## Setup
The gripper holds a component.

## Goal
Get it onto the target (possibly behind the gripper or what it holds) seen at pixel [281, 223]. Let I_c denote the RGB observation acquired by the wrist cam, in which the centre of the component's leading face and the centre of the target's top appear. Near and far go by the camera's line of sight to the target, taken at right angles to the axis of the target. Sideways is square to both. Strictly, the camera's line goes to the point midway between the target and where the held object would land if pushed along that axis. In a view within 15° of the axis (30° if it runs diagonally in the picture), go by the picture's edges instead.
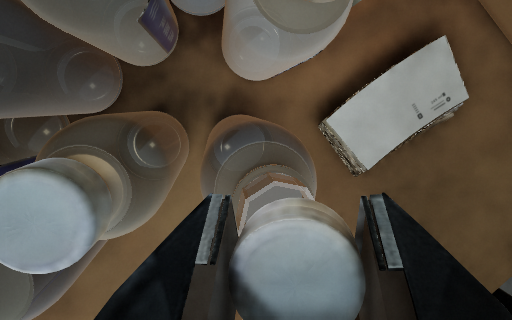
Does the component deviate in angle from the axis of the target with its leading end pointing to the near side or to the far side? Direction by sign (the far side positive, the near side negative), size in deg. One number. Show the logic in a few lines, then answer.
Leading end at [296, 254]
10 mm back along its center line: [295, 270]
If it were straight, that would be at [305, 271]
The difference has a component of 4.7 px to the near side
At about 3.72 px/mm, that's 4.7 / 3.72 = 1.3 mm
Its tail end leans asin(1.3 / 10) = 7° that way, so its leading end points to the far side
Final answer: 7
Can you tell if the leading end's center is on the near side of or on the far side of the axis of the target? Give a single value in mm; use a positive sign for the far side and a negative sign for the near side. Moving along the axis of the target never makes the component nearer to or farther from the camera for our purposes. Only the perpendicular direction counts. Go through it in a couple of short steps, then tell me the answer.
Leading end at [296, 254], target at [281, 223]
Gap along the axis ≈ 13.0 mm
Pushed straight on, it lands at [286, 236]
Its miss has a component of 14.3 px to the far side
Scale that way ≈ 3.03 px/mm
Offset = 14.3 / 3.03 = 4.7 mm
Final answer: 4.7
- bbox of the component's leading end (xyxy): [238, 196, 356, 308]
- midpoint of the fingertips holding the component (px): [295, 234]
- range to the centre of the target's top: 10.9 cm
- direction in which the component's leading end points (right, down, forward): [0.13, -0.14, 0.98]
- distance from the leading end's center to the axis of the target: 4.8 mm
